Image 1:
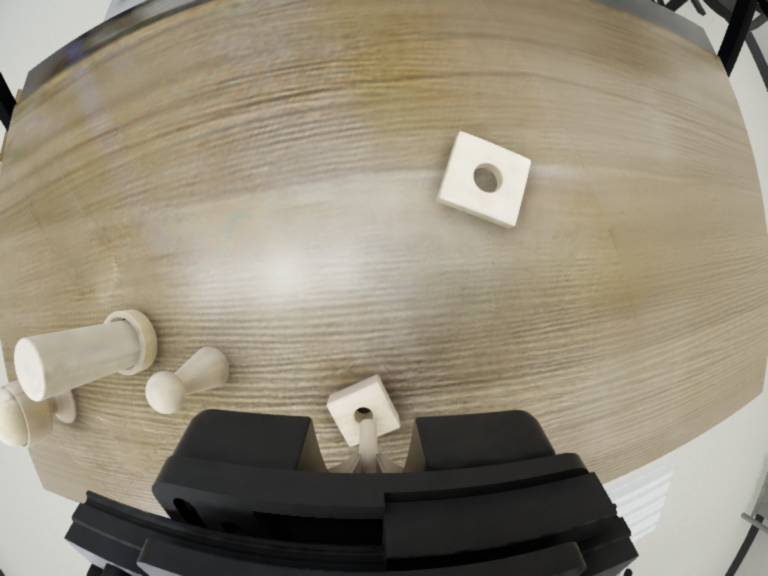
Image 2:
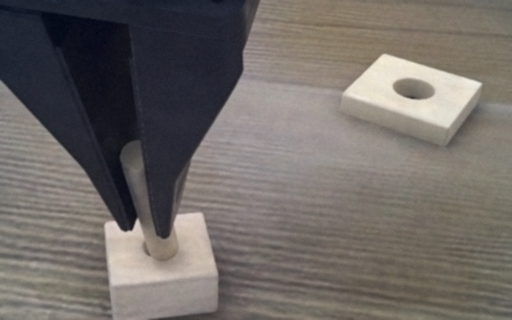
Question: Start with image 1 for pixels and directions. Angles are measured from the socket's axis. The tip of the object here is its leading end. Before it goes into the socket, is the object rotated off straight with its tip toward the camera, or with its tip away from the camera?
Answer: It's rotated with its tip toward the camera.
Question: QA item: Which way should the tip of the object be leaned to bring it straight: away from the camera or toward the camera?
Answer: The tip should be leaned 21.5° away from the camera.
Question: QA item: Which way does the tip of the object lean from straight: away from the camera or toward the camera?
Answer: The tip leans 21.5° toward the camera.
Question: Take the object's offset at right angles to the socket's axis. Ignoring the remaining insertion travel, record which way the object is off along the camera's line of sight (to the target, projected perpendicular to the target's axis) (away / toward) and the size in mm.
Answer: Away, 3 mm
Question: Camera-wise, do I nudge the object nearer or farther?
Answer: nearer
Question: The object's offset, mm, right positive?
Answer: 3 mm
